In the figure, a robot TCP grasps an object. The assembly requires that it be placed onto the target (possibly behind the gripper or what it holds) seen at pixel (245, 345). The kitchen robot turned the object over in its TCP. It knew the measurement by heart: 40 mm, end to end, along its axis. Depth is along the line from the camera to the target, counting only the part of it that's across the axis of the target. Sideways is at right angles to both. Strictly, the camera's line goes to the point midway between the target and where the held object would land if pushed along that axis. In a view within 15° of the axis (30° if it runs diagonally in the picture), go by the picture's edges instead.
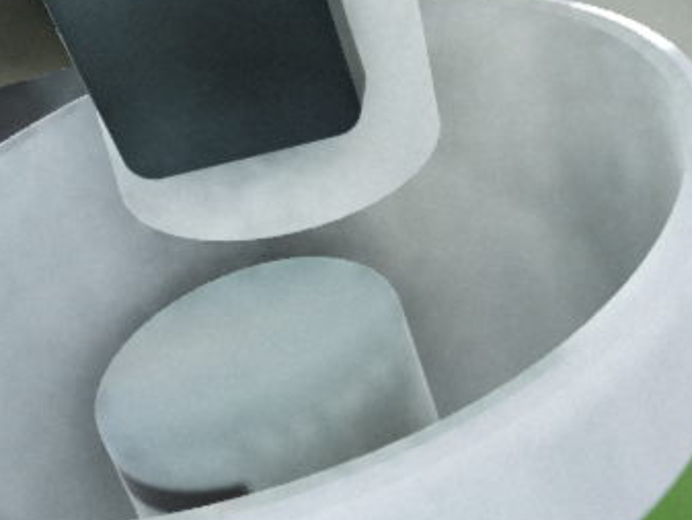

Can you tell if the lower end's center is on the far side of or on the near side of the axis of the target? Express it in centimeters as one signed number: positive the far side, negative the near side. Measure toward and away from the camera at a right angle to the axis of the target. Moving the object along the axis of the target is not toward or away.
0.26
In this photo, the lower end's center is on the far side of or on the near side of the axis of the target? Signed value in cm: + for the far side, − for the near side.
0.26
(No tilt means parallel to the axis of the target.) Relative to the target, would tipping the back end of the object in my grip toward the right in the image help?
No
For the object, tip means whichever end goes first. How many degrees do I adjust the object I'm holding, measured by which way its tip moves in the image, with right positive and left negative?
6°
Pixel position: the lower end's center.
(282, 150)
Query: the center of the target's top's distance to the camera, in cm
14.7 cm
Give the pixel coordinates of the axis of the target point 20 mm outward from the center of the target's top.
(184, 194)
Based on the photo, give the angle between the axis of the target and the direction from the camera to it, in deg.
57 deg
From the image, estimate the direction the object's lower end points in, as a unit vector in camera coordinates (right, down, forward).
[0.11, 0.91, 0.41]
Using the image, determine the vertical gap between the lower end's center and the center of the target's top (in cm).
1.94 cm
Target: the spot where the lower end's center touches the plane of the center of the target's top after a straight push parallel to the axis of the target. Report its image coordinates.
(334, 294)
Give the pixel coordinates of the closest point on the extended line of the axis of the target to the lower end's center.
(186, 198)
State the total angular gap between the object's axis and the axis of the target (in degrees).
6 deg
